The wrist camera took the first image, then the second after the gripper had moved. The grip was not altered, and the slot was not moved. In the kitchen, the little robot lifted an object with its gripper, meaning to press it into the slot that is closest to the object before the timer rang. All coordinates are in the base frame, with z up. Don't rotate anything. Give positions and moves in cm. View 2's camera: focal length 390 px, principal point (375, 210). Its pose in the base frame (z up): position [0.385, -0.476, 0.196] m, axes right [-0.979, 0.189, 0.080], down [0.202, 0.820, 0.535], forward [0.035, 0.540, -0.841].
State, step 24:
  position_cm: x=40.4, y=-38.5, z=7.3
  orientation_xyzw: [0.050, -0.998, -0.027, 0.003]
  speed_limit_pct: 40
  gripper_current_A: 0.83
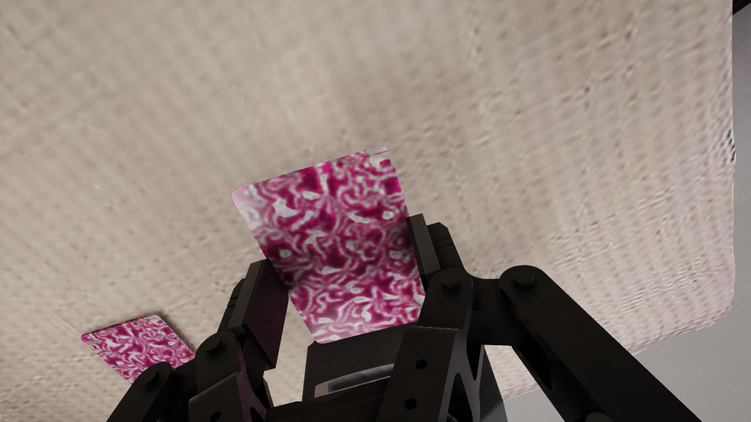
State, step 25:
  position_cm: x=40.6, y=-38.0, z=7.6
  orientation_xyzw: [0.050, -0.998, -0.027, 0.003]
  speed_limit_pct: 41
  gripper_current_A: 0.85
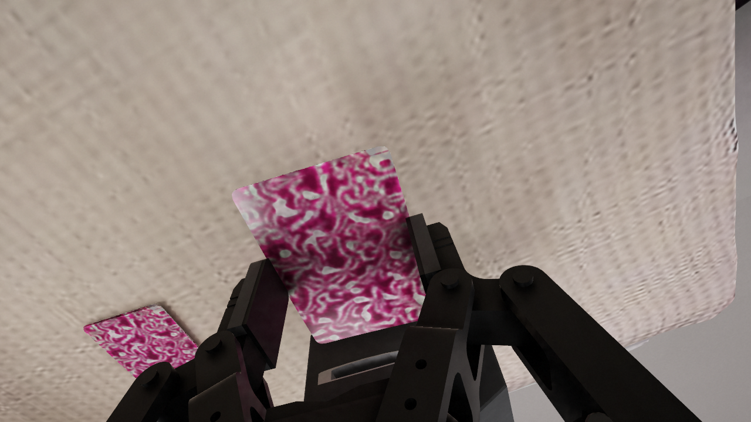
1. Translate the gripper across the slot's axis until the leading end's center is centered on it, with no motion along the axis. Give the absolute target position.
x=40.3, y=-38.0, z=7.9
